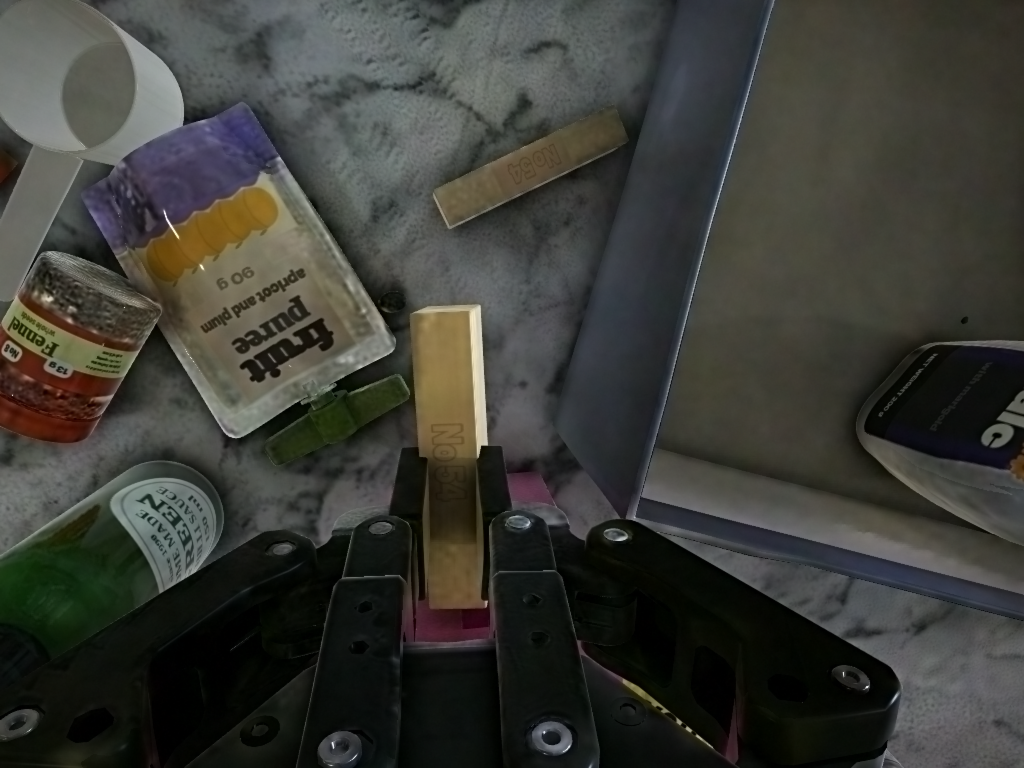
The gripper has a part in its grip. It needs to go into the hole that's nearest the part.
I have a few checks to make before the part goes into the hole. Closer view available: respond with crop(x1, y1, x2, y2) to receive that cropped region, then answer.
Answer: crop(110, 230, 570, 690)
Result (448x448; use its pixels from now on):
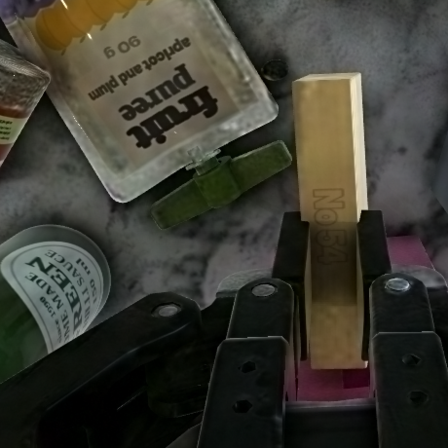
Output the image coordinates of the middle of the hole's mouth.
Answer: x=374, y=359
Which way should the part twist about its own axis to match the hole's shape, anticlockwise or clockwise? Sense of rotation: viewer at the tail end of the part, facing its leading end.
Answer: anticlockwise
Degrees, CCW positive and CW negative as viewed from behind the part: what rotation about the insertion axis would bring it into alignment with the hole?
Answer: 9°
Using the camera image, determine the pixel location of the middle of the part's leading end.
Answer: x=344, y=347
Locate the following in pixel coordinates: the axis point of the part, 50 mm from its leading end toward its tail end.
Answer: x=334, y=172
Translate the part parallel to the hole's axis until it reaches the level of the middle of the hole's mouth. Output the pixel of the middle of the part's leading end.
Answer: x=345, y=366
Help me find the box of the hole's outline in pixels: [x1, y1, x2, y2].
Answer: [339, 334, 414, 389]
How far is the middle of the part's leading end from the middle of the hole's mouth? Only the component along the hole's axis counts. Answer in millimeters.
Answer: 6 mm
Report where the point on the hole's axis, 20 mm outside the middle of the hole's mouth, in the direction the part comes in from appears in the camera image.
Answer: x=369, y=292
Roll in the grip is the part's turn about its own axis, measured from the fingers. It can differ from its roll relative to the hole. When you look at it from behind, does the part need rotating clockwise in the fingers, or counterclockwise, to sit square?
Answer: counterclockwise
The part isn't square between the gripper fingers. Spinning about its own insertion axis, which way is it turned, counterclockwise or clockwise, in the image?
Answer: clockwise
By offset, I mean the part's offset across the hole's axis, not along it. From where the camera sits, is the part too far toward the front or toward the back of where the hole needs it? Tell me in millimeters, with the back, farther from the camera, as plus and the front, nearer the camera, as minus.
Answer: -3 mm
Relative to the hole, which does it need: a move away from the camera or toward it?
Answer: away
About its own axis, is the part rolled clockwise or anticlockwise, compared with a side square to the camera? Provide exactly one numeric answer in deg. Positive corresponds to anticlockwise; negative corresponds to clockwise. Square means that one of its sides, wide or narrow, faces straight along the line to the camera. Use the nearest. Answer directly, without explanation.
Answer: -8
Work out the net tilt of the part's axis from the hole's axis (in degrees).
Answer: 1°
